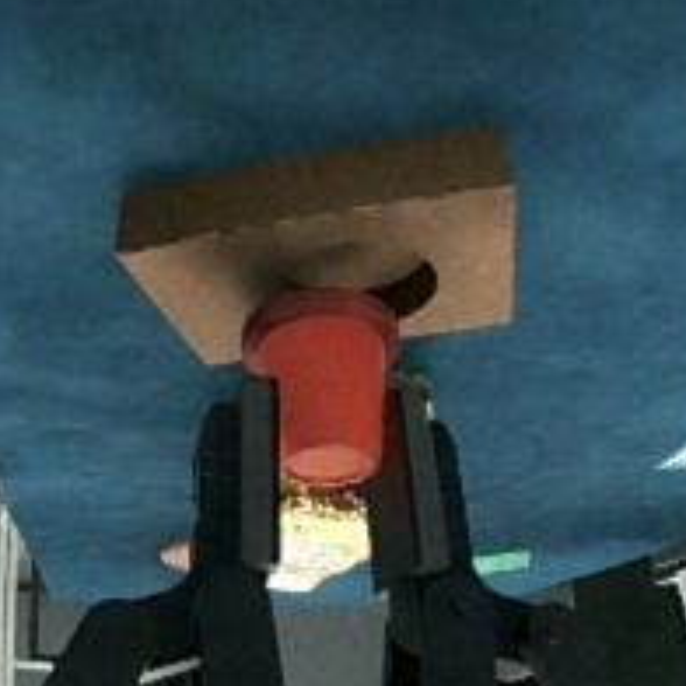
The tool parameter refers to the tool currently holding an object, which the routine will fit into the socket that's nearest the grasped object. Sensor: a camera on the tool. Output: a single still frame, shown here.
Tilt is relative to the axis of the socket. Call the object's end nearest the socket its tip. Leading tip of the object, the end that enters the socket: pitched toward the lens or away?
Away

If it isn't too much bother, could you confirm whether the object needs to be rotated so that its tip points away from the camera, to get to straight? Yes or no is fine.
No

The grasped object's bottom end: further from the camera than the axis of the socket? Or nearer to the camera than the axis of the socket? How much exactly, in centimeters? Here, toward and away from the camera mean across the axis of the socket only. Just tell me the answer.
0.27 cm further

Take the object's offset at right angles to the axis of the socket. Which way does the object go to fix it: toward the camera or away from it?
Toward the camera, 2.7 mm.

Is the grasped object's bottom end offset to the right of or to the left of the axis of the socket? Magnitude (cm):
0.80 cm left

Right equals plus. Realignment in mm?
8.0 mm
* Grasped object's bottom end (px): (319, 333)
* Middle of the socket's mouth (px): (354, 290)
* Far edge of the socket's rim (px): (355, 329)
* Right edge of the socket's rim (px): (438, 285)
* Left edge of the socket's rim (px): (271, 296)
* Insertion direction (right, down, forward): [-0.05, -0.90, 0.43]
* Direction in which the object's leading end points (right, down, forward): [-0.06, -0.85, 0.52]
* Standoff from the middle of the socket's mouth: 0.83 cm
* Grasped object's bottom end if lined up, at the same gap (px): (357, 324)
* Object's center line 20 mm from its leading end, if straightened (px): (324, 421)
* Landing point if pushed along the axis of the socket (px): (318, 299)
